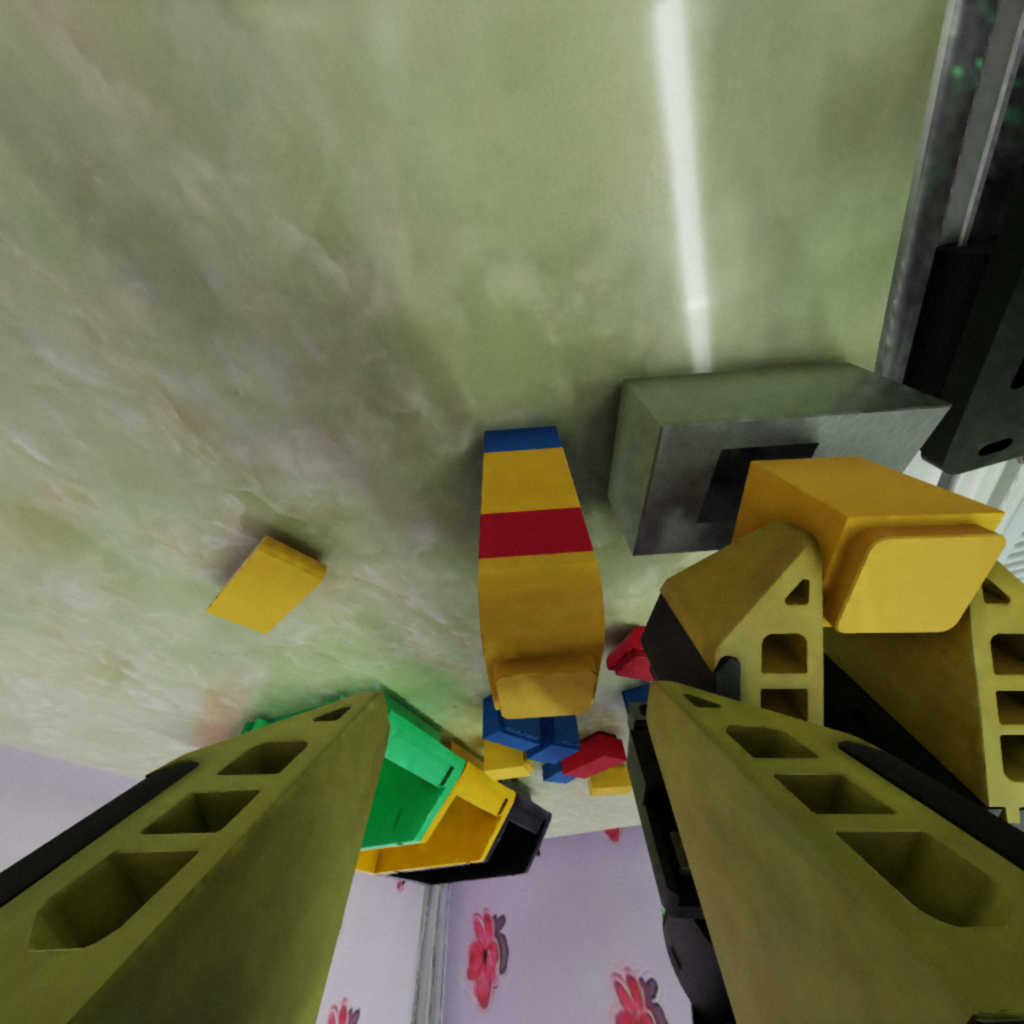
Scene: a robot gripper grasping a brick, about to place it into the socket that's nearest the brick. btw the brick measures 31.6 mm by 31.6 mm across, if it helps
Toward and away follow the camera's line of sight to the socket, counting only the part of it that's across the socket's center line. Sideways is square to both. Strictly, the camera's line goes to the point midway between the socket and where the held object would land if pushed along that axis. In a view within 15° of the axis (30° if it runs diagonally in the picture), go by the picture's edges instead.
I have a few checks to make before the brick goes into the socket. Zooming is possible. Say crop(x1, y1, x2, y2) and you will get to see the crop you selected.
crop(610, 340, 990, 720)
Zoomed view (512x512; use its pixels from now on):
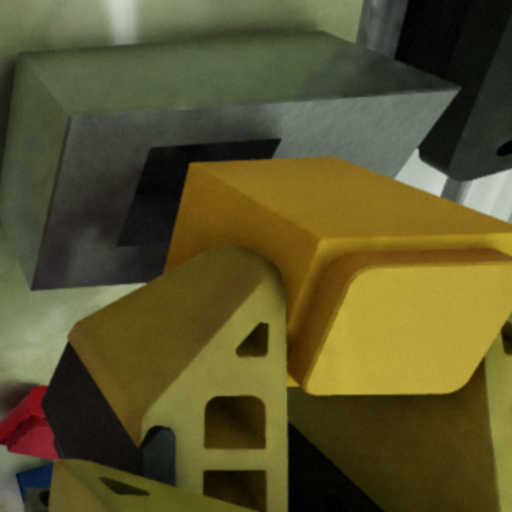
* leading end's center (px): (242,222)
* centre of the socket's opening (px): (192,196)
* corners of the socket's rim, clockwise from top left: (150,147), (282,138), (228,239), (116,246)
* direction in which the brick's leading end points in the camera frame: [0.05, -0.44, 0.90]
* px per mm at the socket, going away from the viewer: 2.7
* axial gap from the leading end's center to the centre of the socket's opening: 13.3 mm
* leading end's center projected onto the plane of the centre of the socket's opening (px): (210,191)
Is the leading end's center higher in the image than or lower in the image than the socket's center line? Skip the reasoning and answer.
higher
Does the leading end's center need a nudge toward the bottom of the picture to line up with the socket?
yes
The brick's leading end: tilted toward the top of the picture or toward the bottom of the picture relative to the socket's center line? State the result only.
down
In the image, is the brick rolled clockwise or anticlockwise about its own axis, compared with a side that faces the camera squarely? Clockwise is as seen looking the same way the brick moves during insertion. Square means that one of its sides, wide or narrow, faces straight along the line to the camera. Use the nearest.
anticlockwise
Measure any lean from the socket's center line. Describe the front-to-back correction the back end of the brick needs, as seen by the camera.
Leaning away from the camera
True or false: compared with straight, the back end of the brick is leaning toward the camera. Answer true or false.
true
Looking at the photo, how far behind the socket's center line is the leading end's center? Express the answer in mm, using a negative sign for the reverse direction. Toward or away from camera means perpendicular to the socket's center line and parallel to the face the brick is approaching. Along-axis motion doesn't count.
+2.1
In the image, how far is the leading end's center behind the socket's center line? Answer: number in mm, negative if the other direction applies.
+2.1
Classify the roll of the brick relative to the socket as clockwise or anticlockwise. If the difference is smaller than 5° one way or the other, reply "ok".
ok
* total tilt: 13°
